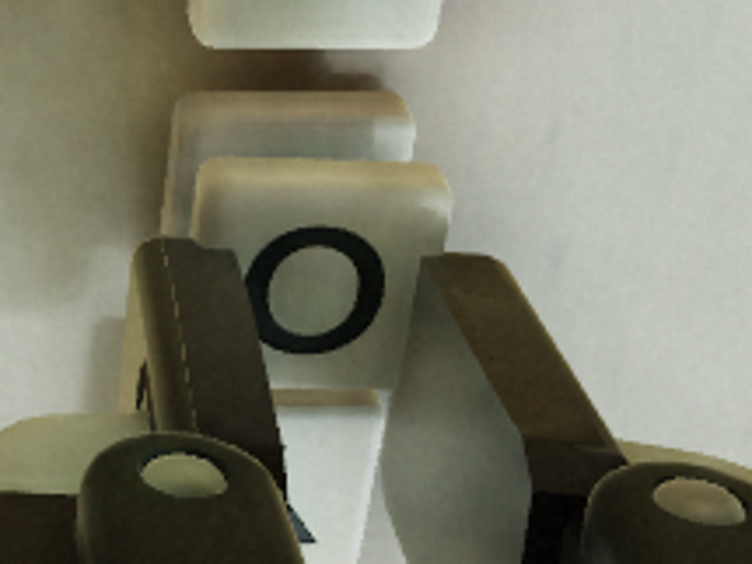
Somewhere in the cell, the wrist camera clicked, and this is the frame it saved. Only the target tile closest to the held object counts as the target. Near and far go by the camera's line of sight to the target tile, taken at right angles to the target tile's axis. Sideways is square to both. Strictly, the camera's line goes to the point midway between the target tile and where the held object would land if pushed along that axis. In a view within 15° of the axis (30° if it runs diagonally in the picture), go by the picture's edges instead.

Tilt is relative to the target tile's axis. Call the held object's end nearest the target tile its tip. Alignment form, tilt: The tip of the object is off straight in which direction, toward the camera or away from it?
The tip is off straight by 3° away from the camera.
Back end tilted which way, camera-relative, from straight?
Toward the camera.
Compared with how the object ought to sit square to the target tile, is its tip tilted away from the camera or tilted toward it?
Away from the camera
